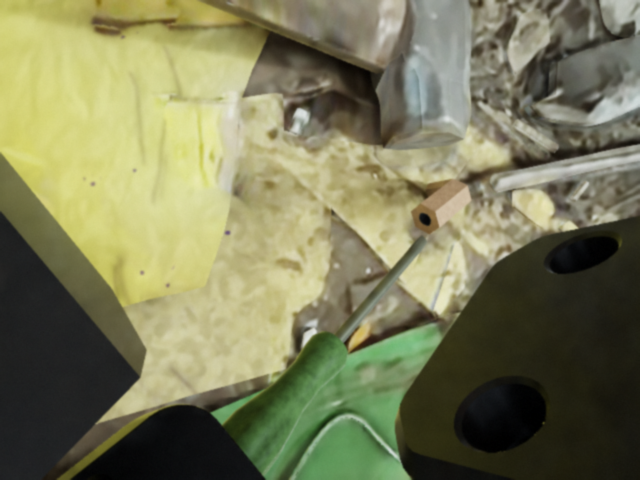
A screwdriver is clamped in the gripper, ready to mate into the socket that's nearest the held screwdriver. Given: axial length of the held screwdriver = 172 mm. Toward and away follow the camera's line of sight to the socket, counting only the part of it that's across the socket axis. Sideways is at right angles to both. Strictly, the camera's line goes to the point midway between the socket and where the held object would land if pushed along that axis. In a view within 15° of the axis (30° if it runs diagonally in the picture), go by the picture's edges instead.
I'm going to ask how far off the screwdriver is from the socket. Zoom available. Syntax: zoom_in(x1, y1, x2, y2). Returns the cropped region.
zoom_in(380, 170, 490, 280)
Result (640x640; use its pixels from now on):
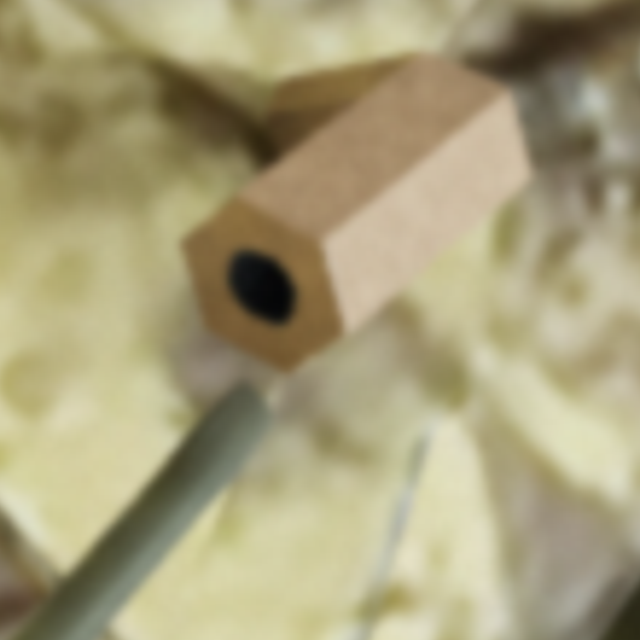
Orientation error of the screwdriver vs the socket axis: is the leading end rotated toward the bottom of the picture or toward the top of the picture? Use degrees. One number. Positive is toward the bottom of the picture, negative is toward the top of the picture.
-6
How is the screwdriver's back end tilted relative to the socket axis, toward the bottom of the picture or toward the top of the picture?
Down
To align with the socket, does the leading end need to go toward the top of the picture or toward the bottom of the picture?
Up
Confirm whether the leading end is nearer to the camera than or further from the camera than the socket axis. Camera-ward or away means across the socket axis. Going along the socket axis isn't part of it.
Nearer
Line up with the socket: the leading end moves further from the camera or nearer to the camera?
Further
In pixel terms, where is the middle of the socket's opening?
(261, 287)
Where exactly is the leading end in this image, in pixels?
(259, 399)
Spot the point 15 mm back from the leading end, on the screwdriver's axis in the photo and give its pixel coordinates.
(168, 505)
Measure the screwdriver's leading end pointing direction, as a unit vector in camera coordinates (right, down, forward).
[0.60, -0.54, 0.59]
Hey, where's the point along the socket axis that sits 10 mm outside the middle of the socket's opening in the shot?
(192, 343)
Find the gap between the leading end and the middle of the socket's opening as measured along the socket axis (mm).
10
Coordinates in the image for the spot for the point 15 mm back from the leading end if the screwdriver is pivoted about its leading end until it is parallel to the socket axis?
(150, 492)
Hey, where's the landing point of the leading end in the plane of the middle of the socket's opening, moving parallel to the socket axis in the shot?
(324, 344)
